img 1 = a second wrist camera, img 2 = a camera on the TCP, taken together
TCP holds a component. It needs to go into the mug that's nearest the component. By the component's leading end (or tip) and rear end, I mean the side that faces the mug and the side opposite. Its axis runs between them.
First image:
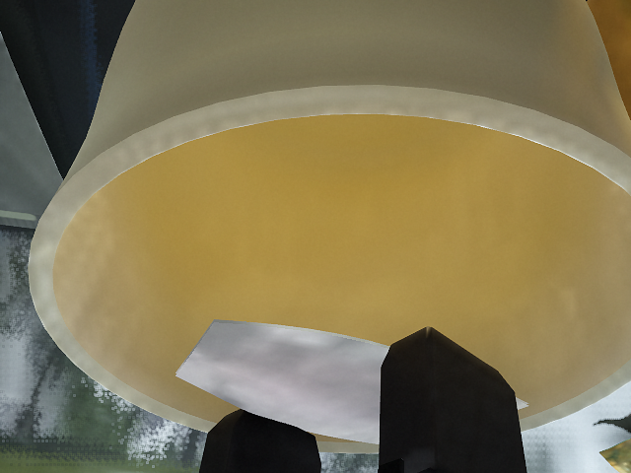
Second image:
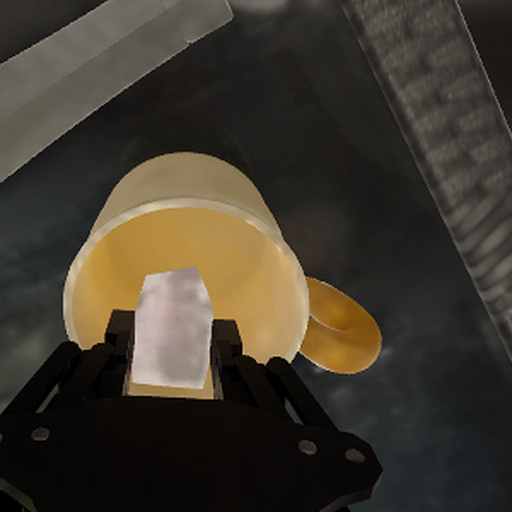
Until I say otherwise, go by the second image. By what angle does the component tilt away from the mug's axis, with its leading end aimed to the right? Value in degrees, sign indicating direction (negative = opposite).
0
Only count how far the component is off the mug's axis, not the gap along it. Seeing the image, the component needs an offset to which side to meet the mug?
The right
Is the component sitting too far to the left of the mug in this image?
Yes
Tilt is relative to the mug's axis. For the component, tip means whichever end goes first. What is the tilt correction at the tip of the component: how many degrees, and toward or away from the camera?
9° away from the camera
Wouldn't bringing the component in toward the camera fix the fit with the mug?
No
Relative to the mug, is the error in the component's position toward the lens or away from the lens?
Toward the lens
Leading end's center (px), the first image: [329, 370]
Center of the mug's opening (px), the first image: [354, 340]
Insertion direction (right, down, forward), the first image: [0.04, -0.78, 0.62]
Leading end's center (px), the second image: [175, 318]
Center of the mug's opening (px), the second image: [185, 315]
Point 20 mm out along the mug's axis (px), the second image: [185, 348]
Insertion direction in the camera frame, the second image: [0.03, -0.35, 0.94]
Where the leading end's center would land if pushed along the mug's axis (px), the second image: [175, 312]
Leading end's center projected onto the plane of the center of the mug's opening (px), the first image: [330, 346]
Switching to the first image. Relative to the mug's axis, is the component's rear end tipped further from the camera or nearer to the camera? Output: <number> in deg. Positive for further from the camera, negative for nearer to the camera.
6
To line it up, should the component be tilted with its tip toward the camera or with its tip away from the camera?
Tilt it 6° with its tip away from the camera.
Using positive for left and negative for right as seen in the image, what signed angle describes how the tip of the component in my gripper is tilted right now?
6°
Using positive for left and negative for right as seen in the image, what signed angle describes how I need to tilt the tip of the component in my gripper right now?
-6°
